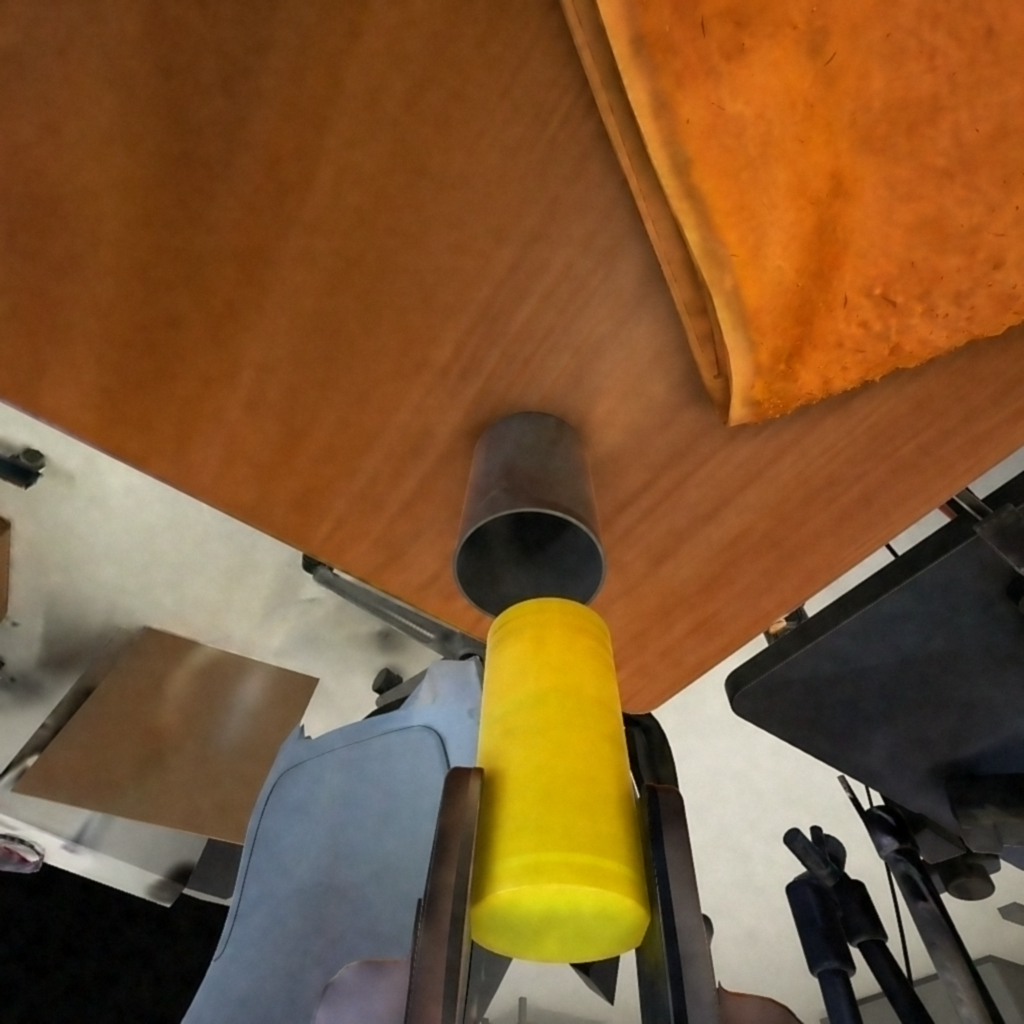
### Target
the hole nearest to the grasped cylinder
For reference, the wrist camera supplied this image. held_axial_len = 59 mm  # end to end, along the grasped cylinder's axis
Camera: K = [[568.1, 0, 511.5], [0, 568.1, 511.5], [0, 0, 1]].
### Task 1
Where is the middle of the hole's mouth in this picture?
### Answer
[529, 571]
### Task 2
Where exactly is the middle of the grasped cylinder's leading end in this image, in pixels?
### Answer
[548, 641]
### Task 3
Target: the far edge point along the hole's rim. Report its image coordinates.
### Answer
[530, 623]
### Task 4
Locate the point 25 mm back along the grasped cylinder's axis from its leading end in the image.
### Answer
[551, 733]
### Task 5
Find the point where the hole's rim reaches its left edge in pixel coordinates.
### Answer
[456, 571]
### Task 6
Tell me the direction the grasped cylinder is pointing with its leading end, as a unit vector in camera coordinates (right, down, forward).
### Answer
[0.03, -0.57, 0.82]
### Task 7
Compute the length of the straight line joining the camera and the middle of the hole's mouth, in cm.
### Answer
16.3 cm
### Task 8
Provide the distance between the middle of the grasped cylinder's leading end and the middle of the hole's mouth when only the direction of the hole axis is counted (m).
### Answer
0.0283 m
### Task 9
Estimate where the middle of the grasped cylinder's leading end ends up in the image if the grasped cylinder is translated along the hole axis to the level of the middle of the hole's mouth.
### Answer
[546, 566]
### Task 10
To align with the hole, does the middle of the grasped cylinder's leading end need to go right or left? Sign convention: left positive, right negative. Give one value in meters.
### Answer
0.0049
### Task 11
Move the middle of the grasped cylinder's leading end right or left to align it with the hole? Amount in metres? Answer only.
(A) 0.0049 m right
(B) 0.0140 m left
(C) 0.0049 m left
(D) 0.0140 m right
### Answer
C
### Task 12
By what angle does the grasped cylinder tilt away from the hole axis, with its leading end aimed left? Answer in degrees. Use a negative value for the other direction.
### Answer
0
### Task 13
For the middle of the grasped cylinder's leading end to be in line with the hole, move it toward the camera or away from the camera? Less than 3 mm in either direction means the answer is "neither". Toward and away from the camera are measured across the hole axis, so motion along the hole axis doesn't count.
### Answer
neither
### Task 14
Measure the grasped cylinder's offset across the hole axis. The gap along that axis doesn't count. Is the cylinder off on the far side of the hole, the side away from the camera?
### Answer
No
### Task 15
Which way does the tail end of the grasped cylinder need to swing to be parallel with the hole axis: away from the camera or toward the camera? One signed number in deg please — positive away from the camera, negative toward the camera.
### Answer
0
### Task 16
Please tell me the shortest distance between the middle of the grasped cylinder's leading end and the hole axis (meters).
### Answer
0.0053 m
